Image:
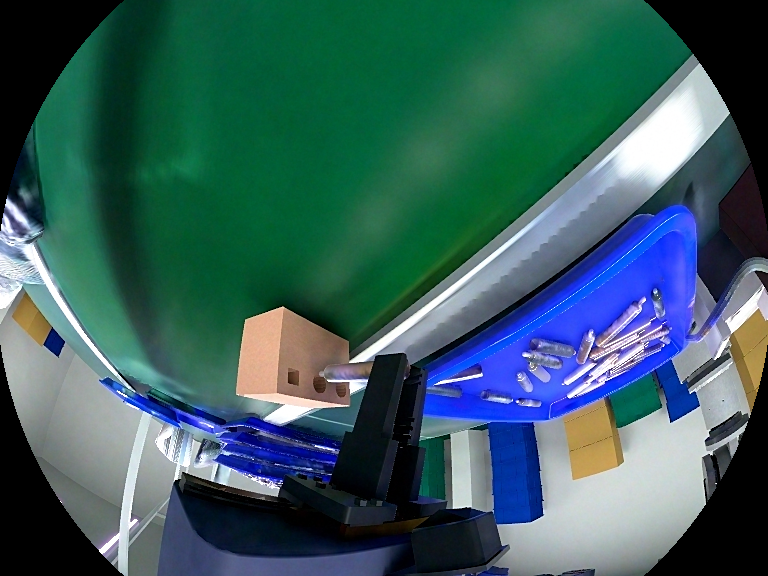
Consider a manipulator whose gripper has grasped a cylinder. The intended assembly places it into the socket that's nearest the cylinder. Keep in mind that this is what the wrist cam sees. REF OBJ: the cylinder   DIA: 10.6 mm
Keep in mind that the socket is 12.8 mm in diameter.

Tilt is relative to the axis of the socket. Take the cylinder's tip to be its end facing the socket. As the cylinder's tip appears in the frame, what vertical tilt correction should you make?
Tip tilted down
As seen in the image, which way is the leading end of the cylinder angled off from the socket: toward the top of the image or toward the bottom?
top
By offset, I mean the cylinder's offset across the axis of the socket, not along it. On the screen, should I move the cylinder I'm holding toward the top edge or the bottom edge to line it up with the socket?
bottom
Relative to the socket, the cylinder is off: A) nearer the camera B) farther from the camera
B
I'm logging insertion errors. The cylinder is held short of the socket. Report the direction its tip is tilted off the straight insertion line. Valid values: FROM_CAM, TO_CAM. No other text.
FROM_CAM
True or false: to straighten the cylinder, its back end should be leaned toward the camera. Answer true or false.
false
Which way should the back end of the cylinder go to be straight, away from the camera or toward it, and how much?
Away from the camera, 15 degrees.
